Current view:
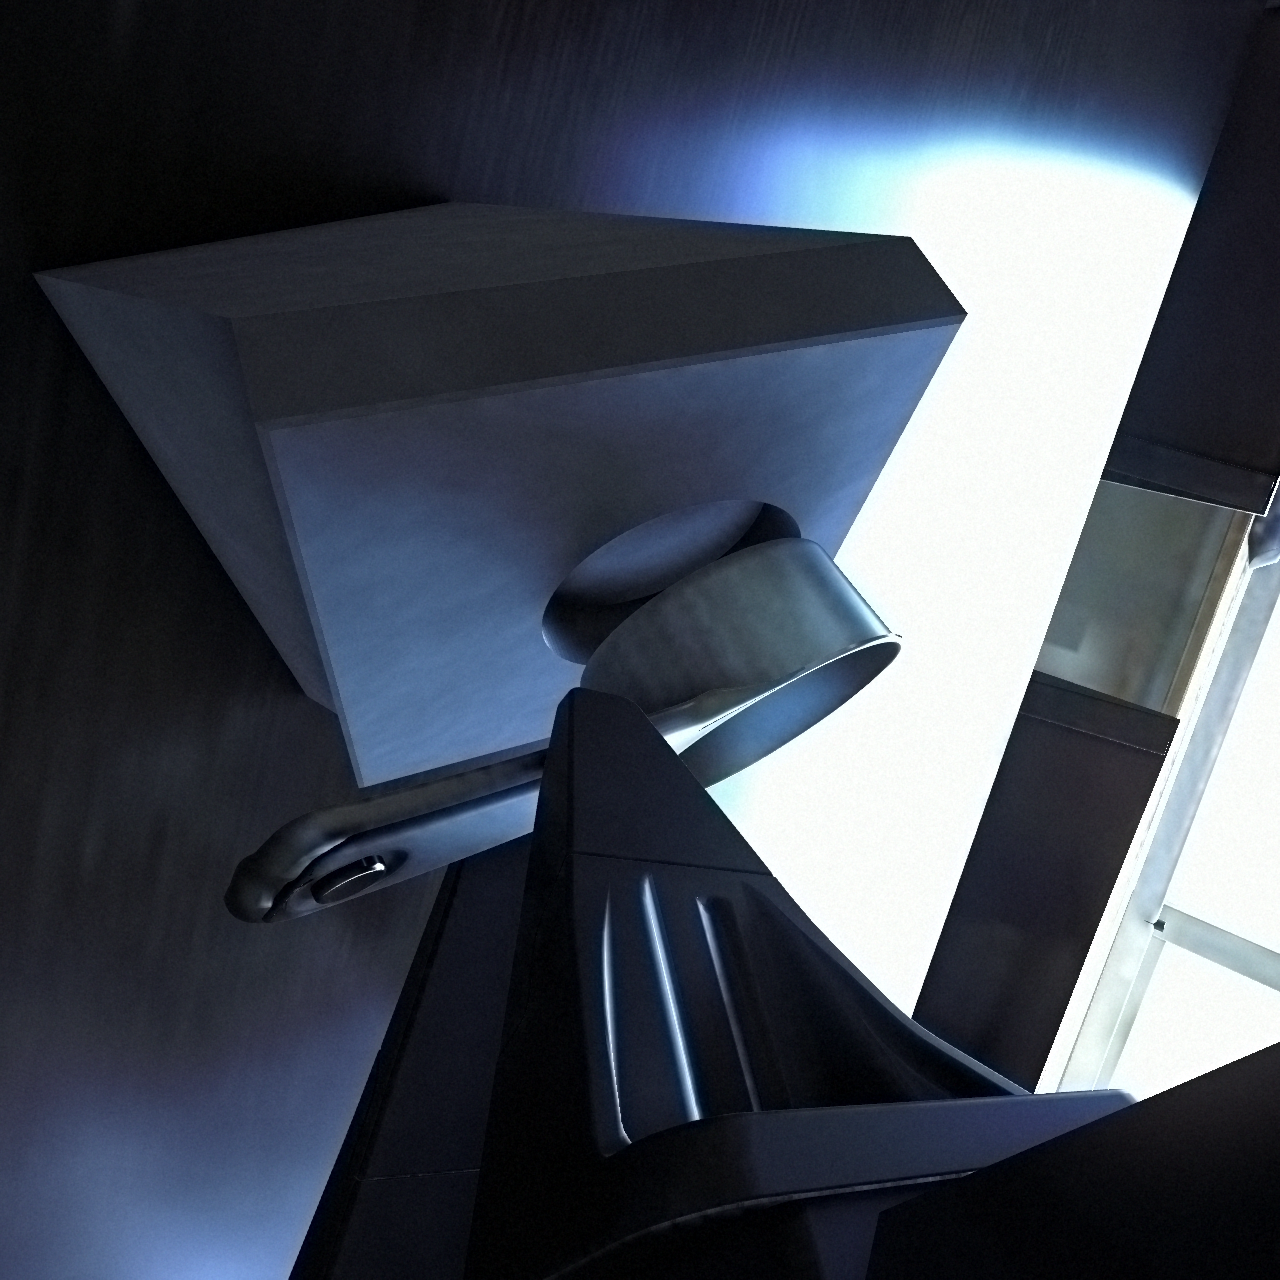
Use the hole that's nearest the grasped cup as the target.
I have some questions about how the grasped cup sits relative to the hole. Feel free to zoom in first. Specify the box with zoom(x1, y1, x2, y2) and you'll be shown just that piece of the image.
zoom(410, 310, 950, 850)
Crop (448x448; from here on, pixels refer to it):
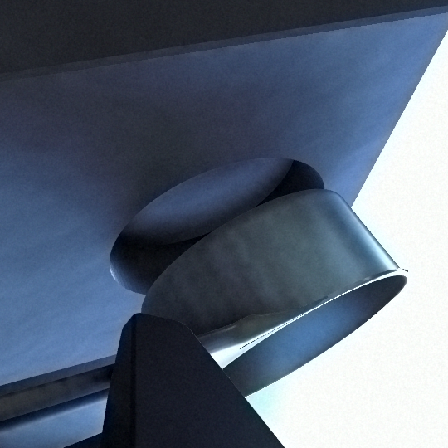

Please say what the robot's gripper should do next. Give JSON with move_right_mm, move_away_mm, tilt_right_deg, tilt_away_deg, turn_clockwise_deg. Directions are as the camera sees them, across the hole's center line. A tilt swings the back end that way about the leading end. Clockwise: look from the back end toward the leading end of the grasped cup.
{"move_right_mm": -2.3, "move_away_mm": 7.6, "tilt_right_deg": -7, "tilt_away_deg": -8, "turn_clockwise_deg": 0}
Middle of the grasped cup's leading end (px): x=239, y=257
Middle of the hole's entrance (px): x=219, y=233
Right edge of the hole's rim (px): x=324, y=185
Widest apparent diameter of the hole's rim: 231 px
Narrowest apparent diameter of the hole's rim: 109 px
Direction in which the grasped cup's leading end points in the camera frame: [-0.48, -0.82, 0.31]
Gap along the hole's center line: 12 mm
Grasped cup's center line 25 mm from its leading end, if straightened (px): x=281, y=349
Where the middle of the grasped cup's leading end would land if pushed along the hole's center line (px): x=221, y=216
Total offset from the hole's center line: 8 mm
